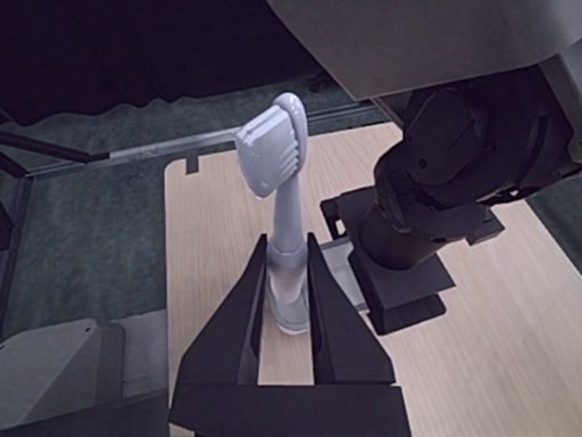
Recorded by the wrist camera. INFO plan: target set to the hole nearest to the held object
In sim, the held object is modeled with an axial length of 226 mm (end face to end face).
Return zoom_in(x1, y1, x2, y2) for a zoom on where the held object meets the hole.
zoom_in(210, 230, 340, 360)
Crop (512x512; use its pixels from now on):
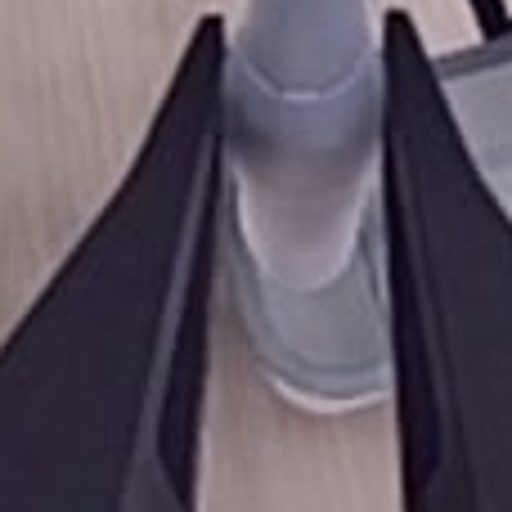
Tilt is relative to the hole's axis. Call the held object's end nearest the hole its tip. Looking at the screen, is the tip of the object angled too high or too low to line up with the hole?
Too high
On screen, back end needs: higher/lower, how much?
Higher, 3°
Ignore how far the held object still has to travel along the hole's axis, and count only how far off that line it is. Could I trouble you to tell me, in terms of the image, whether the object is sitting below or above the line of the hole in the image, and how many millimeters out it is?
Below, 2 mm
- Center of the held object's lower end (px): (302, 240)
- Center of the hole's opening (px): (304, 243)
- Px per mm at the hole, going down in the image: 3.9
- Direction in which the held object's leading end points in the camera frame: [-0.01, 0.42, 0.91]
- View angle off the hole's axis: 12°
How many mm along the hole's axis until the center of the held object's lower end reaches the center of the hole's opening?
Unclear from nearly end-on: roughly 3 to 32 mm. A look from the side would help.
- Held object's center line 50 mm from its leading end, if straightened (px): (299, 187)
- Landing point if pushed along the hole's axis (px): (303, 250)
